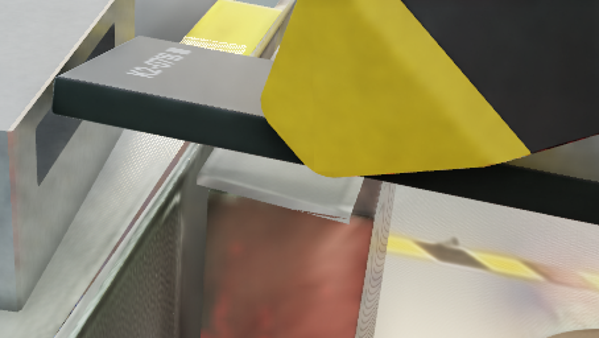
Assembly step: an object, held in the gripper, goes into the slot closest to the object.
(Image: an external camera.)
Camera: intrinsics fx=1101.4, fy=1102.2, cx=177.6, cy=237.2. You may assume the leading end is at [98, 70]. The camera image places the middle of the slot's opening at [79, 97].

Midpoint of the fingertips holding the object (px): [311, 111]
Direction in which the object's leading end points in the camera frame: [-0.96, -0.21, 0.20]
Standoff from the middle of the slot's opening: 3.1 mm
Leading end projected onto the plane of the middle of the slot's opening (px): [80, 68]
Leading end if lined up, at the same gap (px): [96, 99]
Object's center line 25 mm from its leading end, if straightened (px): [239, 86]
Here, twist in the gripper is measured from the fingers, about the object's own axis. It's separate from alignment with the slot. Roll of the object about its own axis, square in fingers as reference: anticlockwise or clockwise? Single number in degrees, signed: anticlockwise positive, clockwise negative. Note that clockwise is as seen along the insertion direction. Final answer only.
0.6
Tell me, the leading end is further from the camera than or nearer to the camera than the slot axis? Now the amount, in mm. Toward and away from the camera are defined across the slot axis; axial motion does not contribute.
Nearer, 1.3 mm
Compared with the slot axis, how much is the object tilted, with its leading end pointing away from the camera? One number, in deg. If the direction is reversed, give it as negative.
3.1
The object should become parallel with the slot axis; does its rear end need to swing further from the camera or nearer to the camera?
Further
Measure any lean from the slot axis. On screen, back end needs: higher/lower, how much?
Higher, 4.3°
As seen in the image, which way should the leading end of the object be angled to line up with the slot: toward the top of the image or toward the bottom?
bottom
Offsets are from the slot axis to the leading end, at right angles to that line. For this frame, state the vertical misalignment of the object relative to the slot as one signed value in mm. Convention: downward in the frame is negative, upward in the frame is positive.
+4.9 mm
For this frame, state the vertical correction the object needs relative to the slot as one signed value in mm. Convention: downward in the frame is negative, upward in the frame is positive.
-4.9 mm
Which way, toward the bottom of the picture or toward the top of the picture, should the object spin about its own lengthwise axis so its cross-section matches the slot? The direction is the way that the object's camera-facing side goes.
Down
